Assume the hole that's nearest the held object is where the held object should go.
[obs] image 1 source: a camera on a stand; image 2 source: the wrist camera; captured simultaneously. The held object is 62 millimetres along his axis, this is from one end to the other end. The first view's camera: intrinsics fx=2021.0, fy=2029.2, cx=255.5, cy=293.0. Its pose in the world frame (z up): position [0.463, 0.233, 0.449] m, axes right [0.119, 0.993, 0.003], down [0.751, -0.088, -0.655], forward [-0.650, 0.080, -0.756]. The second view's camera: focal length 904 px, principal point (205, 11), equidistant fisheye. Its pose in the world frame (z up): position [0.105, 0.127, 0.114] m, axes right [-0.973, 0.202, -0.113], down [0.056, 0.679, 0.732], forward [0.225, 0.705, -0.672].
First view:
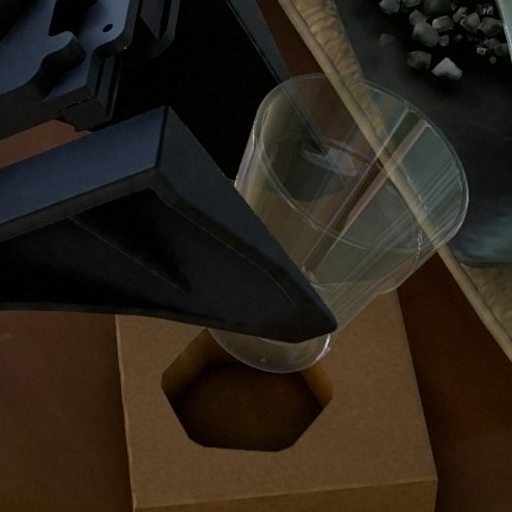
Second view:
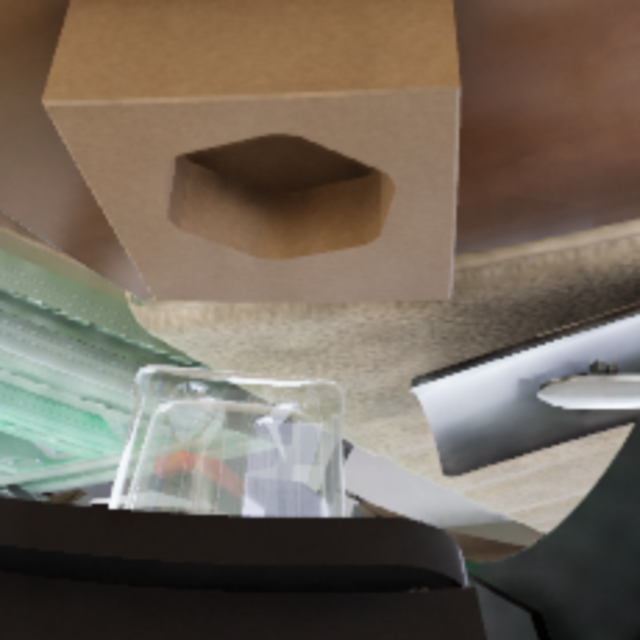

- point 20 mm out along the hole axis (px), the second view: (268, 300)
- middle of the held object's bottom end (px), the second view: (241, 375)
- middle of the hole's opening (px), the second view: (276, 204)
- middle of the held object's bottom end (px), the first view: (263, 317)
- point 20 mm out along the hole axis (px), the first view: (247, 337)
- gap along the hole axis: 33 mm
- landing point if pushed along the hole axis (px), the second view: (257, 214)
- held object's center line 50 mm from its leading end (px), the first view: (342, 192)

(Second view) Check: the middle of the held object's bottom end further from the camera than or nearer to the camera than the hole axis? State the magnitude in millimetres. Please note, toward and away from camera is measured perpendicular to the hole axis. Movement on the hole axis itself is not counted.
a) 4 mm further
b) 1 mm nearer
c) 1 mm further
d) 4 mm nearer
a

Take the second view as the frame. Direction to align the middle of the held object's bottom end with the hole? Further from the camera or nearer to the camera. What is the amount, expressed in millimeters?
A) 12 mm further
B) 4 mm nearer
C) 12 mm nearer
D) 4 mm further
B
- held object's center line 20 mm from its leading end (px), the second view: (229, 486)

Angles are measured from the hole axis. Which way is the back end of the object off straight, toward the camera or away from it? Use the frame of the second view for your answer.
Away from the camera, by 22°.
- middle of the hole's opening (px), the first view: (247, 385)
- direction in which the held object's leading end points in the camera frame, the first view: [-0.37, 0.59, 0.72]
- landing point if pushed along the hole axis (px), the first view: (262, 397)
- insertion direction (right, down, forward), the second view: [0.11, -0.73, 0.67]

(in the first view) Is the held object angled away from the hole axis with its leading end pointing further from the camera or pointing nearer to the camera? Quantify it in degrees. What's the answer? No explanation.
further, 1°

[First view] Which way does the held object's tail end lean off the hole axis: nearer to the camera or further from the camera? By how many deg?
nearer, 1°
